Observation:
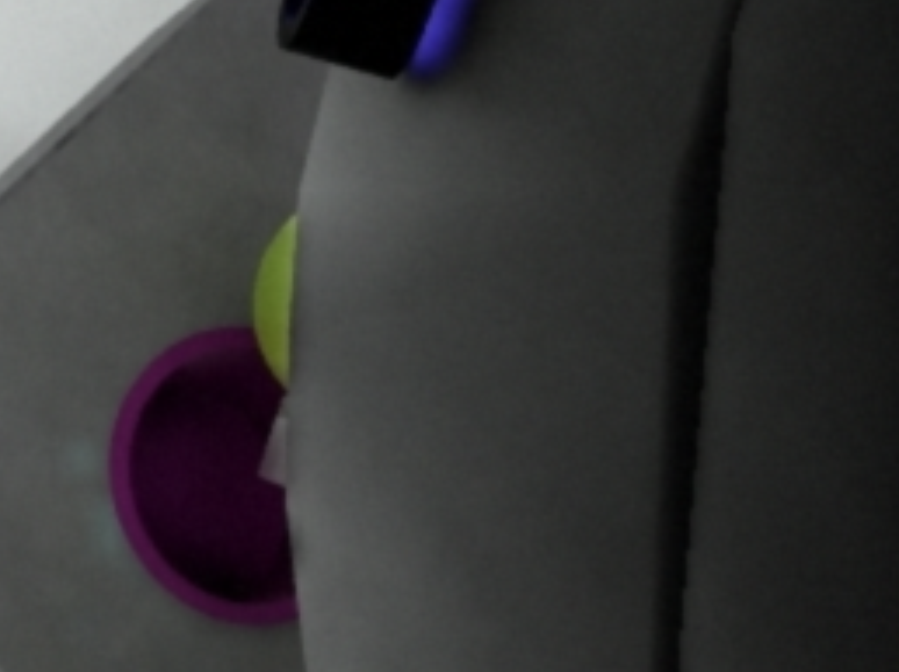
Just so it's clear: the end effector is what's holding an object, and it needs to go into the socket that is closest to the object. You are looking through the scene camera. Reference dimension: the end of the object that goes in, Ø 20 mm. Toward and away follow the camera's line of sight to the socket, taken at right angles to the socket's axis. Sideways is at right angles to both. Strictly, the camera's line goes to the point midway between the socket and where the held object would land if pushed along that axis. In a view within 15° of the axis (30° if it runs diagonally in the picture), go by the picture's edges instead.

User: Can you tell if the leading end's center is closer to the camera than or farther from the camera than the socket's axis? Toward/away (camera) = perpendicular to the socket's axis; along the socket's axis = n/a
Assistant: Farther
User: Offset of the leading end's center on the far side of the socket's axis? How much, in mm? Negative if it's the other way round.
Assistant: +12.3
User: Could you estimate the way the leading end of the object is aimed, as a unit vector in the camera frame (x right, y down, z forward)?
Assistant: [-0.03, -0.08, 1.00]
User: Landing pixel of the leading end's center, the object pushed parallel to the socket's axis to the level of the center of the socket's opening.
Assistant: (326, 327)
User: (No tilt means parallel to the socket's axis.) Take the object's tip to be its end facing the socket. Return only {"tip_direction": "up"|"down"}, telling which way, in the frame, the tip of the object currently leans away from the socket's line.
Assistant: {"tip_direction": "up"}
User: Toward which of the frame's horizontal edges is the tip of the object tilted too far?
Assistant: Toward the top edge
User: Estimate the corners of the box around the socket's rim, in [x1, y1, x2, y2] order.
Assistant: [129, 347, 366, 604]
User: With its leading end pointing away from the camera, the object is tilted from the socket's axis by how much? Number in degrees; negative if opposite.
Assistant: +22
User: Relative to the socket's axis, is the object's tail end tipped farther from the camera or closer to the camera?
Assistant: Closer
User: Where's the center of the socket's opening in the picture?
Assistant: (249, 474)
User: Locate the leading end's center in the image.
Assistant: (373, 304)
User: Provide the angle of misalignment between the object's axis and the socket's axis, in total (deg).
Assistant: 23°
